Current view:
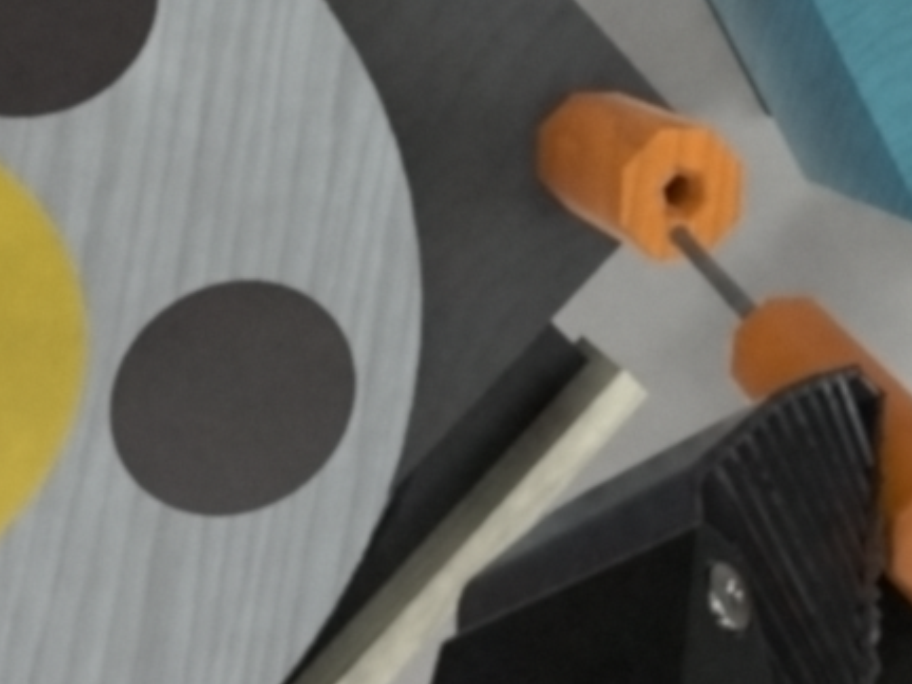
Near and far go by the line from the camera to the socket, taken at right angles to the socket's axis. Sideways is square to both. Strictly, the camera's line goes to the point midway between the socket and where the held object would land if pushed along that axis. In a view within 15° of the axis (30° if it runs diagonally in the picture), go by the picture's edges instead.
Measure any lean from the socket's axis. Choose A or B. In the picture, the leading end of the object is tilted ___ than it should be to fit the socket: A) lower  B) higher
B

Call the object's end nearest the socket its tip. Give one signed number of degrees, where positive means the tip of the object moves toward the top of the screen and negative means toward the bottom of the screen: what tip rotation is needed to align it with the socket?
-7

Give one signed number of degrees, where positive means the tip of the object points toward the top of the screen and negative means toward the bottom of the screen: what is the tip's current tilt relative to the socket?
7

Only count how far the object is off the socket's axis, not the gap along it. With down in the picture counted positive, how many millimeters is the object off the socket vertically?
5.9 mm

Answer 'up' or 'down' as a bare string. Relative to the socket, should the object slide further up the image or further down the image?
up

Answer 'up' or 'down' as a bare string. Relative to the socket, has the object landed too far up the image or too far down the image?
down

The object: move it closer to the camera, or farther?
Farther

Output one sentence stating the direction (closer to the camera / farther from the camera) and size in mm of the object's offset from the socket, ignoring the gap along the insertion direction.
The object is 5.0 mm closer to the camera.

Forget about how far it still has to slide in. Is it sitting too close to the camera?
Yes

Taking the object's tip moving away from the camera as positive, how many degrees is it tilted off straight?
3°
